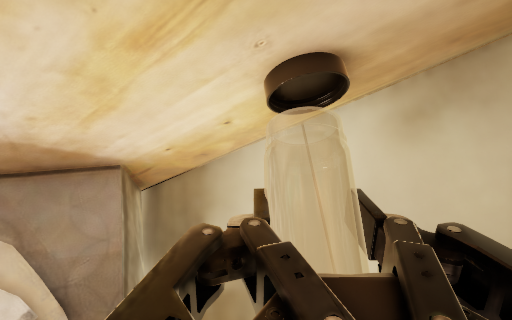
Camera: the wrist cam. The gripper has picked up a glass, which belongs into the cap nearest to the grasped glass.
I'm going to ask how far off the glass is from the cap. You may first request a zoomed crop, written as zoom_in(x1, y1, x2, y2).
zoom_in(140, 0, 450, 310)
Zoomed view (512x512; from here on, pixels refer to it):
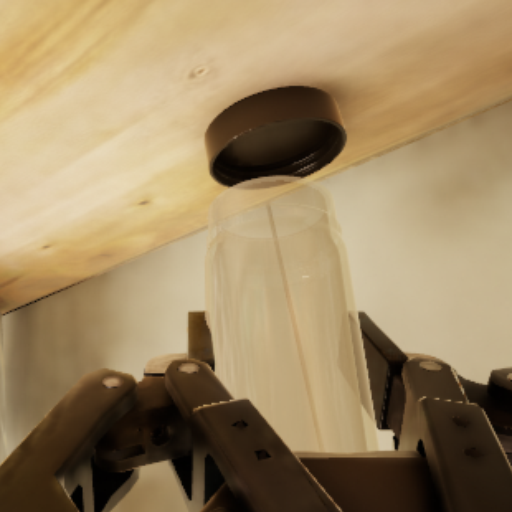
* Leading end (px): (270, 212)
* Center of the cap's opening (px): (276, 158)
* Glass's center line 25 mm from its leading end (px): (275, 276)
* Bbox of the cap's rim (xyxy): [212, 119, 343, 188]
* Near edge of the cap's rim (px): (270, 124)
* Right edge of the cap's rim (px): (344, 140)
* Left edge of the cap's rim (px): (213, 175)
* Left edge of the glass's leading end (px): (209, 221)
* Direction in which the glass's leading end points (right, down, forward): [-0.01, -0.90, 0.43]
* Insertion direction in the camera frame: [-0.16, -0.95, 0.29]
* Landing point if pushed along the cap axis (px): (259, 163)
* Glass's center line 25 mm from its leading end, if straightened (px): (285, 278)
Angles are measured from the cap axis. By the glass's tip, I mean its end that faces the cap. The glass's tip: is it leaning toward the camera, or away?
away
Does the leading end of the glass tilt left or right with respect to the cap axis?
Right
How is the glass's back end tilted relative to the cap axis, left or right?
Left
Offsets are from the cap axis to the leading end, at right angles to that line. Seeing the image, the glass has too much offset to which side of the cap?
The left
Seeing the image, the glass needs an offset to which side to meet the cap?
The right
